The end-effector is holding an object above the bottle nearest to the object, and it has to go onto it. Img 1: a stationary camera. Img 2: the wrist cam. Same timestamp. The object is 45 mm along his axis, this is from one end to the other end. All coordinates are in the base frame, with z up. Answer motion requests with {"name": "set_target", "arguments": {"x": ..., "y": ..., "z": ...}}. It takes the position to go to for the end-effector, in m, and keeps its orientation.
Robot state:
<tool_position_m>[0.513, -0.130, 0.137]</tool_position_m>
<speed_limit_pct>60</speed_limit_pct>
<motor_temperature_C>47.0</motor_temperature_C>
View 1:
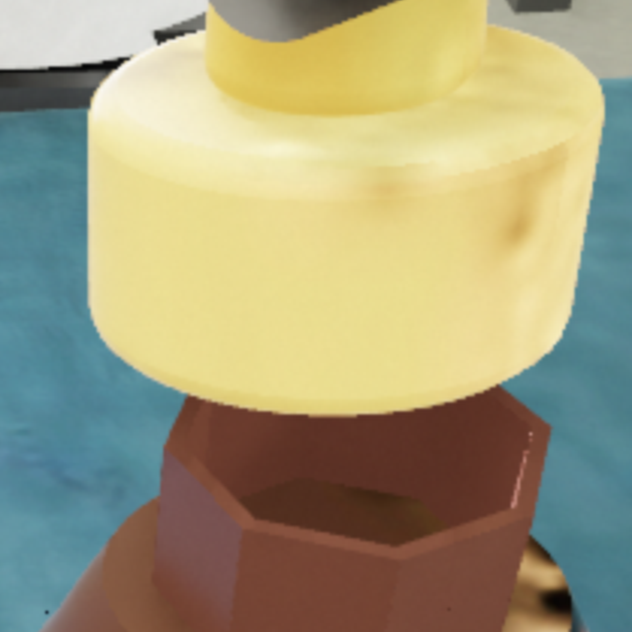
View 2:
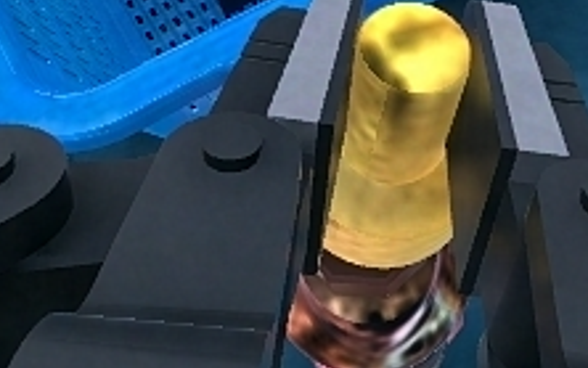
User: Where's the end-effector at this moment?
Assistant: [0.513, -0.130, 0.137]
